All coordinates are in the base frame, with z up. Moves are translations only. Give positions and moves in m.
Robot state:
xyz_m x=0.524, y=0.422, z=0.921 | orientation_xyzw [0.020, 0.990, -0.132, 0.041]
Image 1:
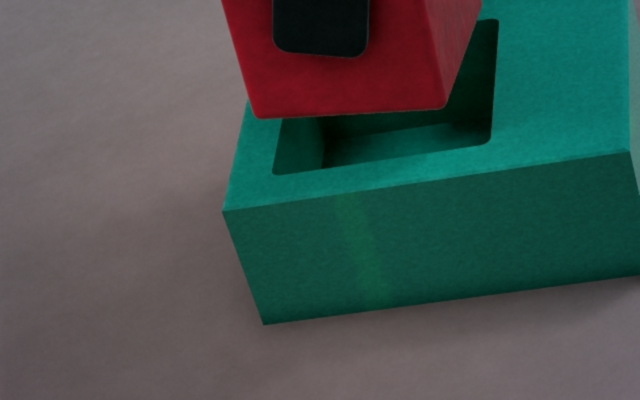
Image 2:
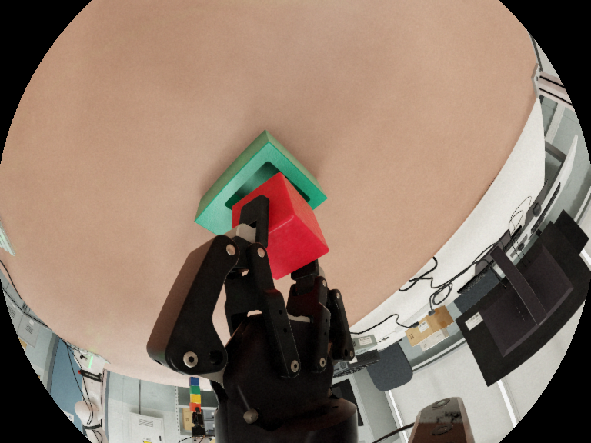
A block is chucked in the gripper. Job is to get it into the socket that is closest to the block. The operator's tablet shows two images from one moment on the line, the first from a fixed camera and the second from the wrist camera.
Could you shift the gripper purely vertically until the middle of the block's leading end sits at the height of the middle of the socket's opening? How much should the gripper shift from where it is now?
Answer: x=0.000, y=0.000, z=-0.008
